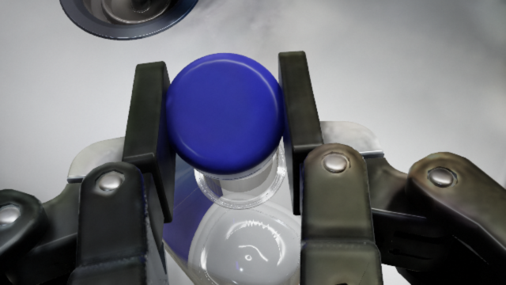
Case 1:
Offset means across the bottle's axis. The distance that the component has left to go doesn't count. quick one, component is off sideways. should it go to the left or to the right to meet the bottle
to the right

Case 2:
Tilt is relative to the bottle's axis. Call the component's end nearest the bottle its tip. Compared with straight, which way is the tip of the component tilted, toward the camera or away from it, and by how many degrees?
Away from the camera, 14°
